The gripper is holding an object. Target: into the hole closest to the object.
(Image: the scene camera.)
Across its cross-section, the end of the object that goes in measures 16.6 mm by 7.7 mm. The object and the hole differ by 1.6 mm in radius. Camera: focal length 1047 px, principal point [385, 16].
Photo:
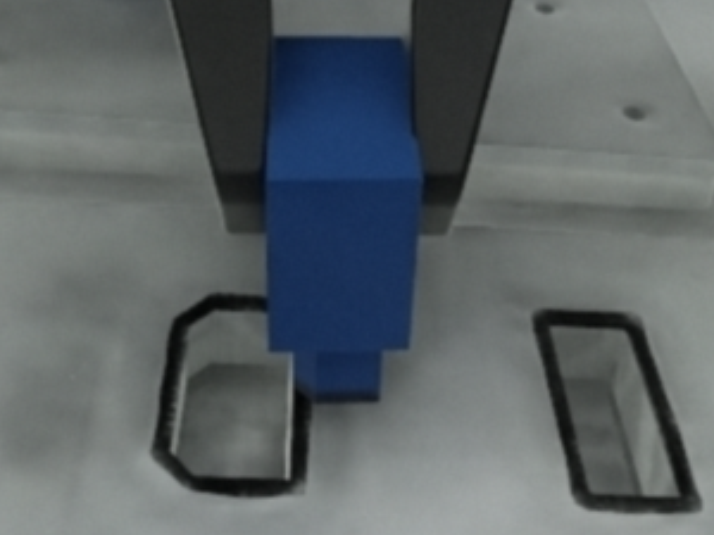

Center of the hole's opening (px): [236, 384]
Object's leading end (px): [334, 333]
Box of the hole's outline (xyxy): [170, 305, 295, 479]
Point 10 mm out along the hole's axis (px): [242, 309]
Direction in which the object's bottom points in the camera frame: [-0.04, 0.87, 0.49]

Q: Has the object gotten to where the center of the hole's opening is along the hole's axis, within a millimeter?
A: No
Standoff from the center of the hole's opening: 5.4 mm
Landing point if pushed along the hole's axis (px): [328, 372]
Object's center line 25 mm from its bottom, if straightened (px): [363, 120]

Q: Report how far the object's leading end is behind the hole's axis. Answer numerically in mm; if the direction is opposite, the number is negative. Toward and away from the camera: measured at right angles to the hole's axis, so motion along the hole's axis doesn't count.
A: +2.4

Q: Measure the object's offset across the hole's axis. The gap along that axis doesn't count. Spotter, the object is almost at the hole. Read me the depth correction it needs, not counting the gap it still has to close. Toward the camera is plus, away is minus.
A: +2.4 mm

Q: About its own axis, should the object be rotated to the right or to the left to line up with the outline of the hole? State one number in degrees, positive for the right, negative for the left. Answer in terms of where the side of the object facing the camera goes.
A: -1

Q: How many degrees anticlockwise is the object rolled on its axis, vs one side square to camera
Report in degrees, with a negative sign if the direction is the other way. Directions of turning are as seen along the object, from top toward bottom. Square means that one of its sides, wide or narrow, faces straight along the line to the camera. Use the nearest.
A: +3

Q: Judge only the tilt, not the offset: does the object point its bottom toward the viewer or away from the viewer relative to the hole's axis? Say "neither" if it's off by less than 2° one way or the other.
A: neither

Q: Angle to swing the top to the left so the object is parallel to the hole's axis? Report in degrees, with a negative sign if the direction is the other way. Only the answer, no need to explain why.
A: -5
